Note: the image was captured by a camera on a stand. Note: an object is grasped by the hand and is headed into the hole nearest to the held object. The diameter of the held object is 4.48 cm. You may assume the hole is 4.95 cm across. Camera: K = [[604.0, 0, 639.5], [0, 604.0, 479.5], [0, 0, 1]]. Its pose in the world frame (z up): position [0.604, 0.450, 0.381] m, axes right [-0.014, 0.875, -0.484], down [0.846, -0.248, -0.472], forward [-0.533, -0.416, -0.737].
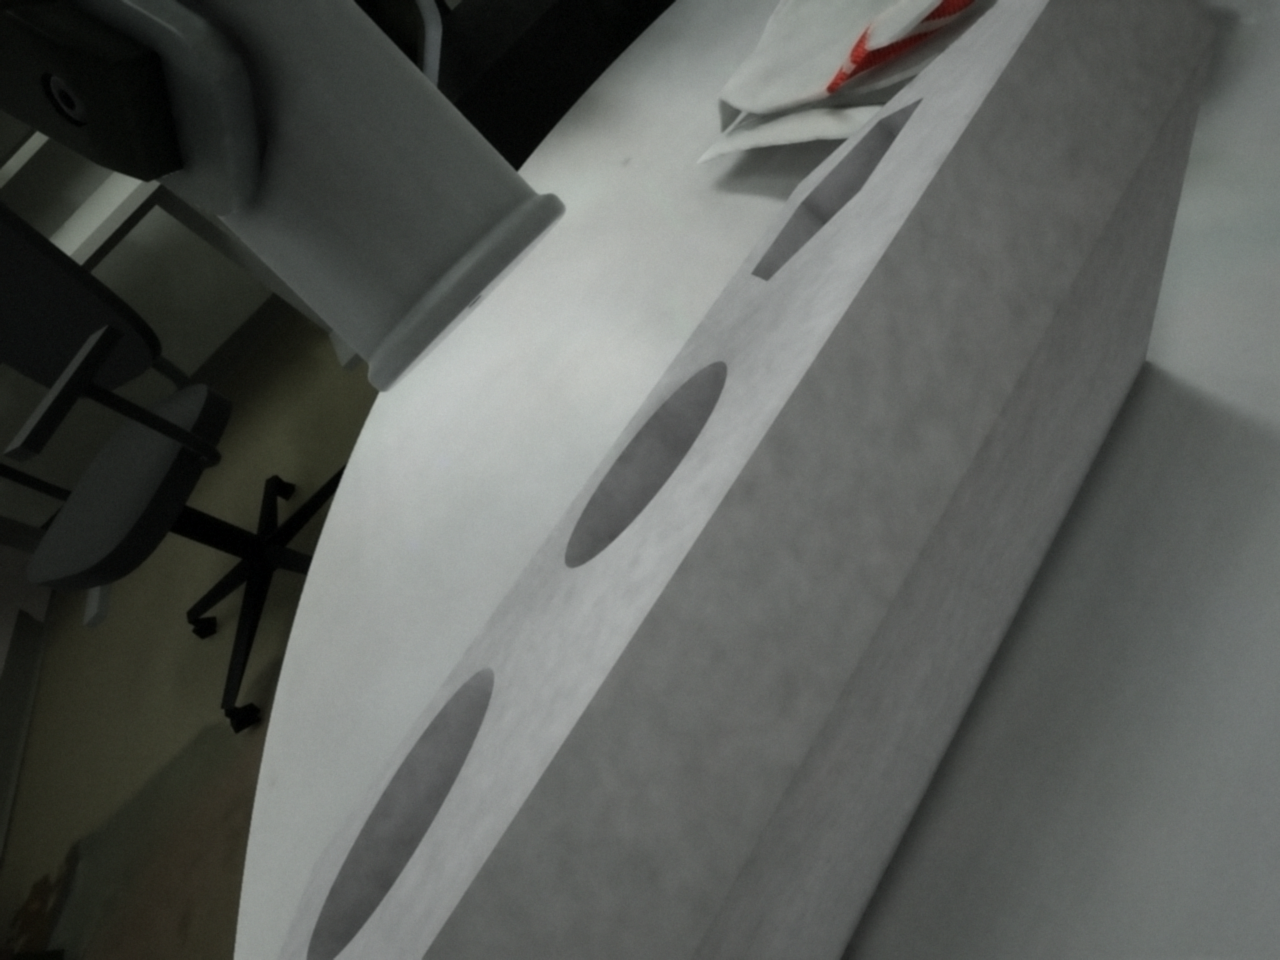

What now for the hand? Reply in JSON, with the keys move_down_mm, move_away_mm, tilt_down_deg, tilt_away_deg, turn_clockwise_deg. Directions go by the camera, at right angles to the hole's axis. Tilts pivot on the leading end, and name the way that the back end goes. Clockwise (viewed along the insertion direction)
{"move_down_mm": 4.4, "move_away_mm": 3.8, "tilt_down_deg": 8, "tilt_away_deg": 8, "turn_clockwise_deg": 0}
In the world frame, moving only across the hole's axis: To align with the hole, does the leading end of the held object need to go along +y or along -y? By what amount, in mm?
-y, 5.2 mm
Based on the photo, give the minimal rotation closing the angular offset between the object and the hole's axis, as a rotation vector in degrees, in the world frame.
[11, -2, 4]
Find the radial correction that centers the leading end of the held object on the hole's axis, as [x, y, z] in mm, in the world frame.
[0.4, -5.2, -2.6]
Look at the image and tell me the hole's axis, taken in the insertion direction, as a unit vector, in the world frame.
[0.37, 0.44, -0.82]
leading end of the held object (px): [478, 305]
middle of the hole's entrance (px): [641, 461]
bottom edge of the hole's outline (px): [564, 560]
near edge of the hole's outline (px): [664, 483]
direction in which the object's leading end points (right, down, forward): [0.66, 0.66, 0.36]
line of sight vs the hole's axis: 78 deg
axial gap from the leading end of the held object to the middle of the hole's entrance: 40.9 mm
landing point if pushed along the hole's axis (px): [658, 446]
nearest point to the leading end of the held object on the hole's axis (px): [465, 327]
